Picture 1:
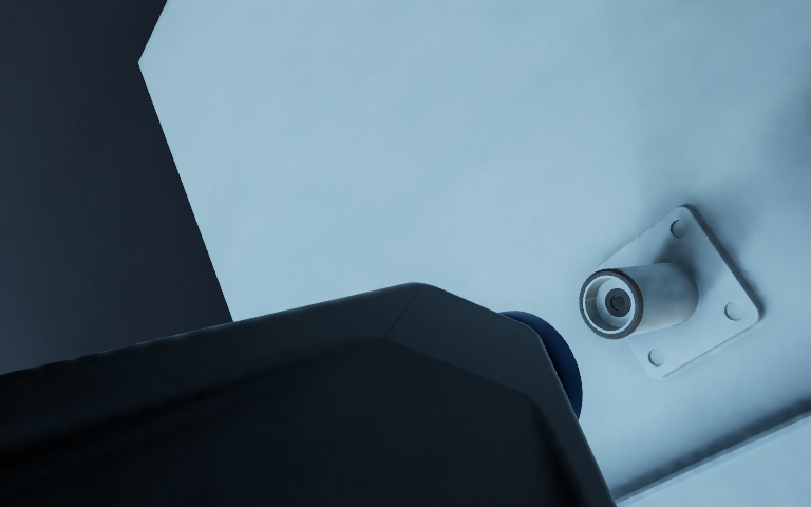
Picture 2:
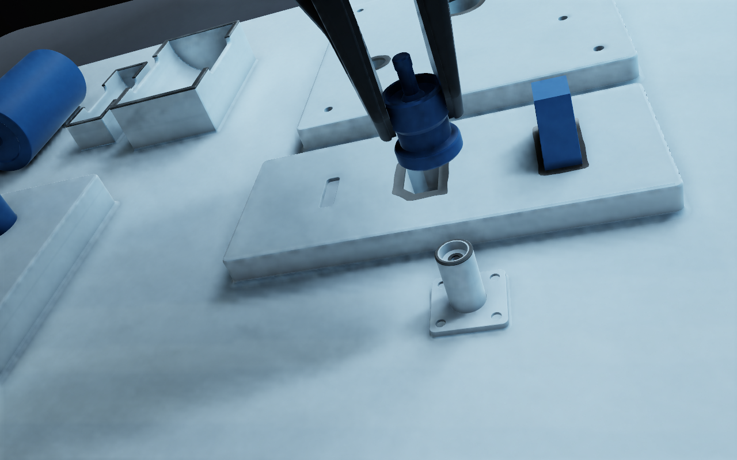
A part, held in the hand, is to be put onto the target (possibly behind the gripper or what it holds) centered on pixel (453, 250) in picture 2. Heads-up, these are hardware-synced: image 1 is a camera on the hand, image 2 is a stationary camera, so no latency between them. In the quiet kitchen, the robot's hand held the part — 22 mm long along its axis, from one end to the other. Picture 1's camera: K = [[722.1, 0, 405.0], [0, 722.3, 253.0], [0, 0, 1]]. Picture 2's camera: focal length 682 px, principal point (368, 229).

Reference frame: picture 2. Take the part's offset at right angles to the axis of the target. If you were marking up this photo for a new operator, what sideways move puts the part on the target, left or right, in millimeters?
Left, 1.3 mm

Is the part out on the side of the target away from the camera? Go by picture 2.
Yes

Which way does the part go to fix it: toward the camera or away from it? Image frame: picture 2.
Toward the camera, 6.1 mm.
